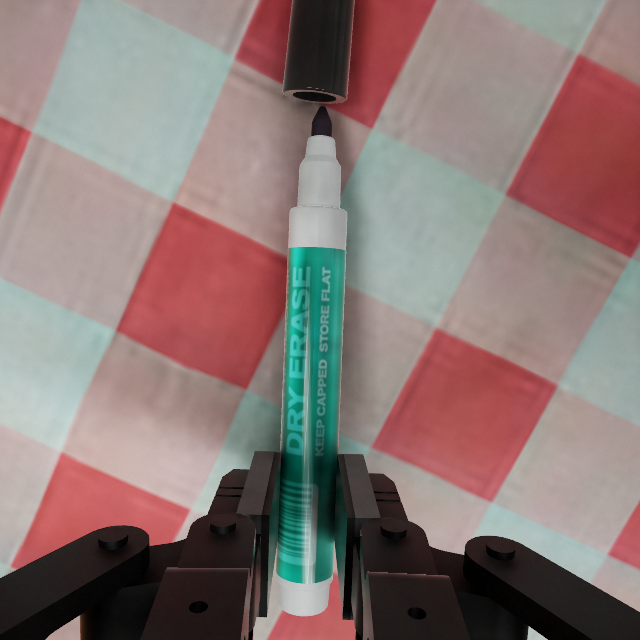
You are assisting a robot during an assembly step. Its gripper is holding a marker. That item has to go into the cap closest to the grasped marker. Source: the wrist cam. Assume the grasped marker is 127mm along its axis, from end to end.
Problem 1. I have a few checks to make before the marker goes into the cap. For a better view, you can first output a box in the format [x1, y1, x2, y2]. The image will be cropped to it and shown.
[220, 70, 400, 250]
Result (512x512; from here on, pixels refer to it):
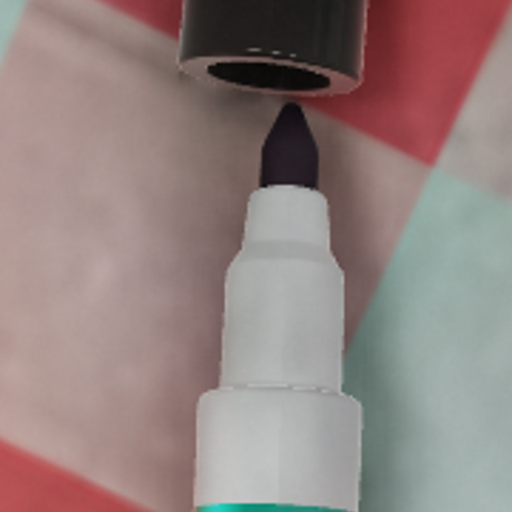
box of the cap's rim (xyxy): [207, 61, 329, 90]
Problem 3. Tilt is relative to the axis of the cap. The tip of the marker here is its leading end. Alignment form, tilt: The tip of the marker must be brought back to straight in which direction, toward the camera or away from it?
The tip must be brought back 9° toward the camera.
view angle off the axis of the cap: 79 degrees
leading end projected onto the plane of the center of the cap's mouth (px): [294, 79]
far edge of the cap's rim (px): [268, 88]
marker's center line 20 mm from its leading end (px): [283, 330]
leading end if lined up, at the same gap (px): [266, 101]
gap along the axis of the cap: 2.2 mm
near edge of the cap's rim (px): [269, 63]
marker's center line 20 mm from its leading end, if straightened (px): [269, 333]
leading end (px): [291, 104]
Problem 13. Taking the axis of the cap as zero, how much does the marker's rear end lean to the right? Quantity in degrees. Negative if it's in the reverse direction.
3
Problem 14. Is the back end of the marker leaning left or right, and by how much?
Right, 3°
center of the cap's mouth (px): [269, 76]
